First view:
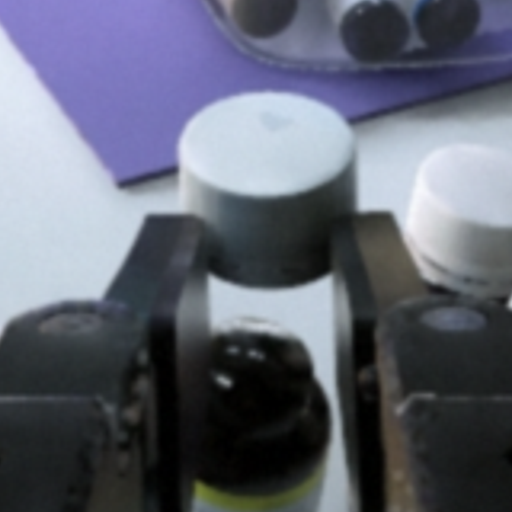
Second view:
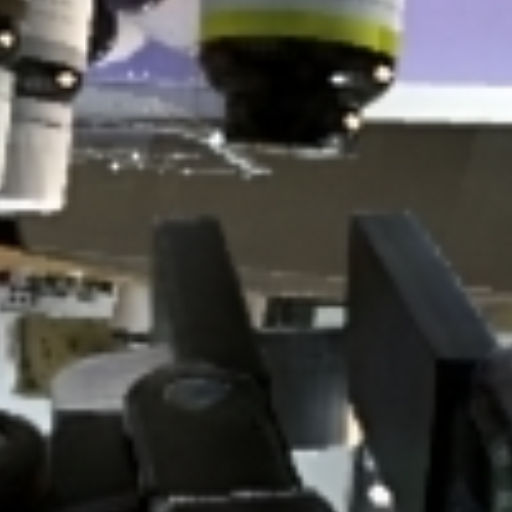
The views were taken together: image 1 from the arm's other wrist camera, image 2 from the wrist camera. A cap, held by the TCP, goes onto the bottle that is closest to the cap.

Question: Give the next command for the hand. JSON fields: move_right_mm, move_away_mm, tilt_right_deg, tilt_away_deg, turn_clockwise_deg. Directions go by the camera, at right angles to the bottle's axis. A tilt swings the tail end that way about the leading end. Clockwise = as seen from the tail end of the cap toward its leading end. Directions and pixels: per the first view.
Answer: {"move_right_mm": 0.1, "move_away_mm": -1.9, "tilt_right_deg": 7, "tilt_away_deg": 1, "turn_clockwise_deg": 0}
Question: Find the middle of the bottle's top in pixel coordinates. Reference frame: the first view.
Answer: (253, 362)
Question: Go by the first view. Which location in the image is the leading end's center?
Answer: (269, 229)
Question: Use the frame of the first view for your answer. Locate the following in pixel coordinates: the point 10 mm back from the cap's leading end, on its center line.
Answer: (267, 164)
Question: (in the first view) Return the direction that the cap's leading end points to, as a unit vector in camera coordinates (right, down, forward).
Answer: [0.06, 0.88, 0.48]
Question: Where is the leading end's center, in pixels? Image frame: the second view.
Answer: (270, 328)
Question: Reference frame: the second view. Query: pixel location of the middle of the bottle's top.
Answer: (289, 148)
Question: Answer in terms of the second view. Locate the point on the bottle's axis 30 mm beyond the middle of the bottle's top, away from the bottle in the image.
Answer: (265, 407)
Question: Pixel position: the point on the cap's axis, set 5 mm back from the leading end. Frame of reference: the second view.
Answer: (271, 371)
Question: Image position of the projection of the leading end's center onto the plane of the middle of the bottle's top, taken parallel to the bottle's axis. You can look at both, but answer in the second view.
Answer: (286, 149)
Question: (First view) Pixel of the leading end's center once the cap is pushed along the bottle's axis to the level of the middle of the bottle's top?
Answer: (253, 351)
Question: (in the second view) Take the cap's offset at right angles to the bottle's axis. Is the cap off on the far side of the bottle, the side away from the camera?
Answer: Yes
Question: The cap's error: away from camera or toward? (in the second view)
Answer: Away from the camera.
